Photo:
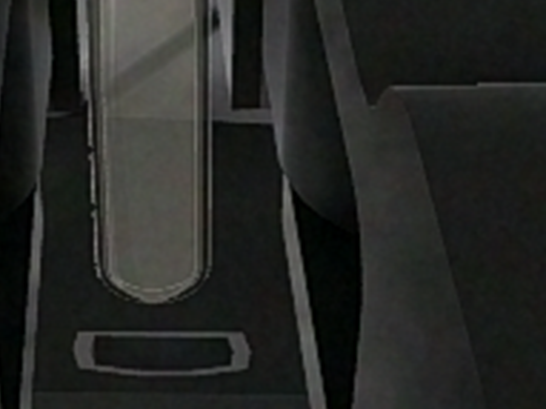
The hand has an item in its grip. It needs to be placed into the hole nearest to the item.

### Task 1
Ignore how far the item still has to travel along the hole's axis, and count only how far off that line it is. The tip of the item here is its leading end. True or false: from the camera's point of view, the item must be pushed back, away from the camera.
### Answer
False
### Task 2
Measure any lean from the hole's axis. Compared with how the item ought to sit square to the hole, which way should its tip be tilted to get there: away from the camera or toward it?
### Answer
Toward it
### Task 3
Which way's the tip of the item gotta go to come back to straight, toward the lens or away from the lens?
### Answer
Toward
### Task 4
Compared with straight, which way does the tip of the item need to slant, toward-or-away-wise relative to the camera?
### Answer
Toward the camera
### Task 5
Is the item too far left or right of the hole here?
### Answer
left
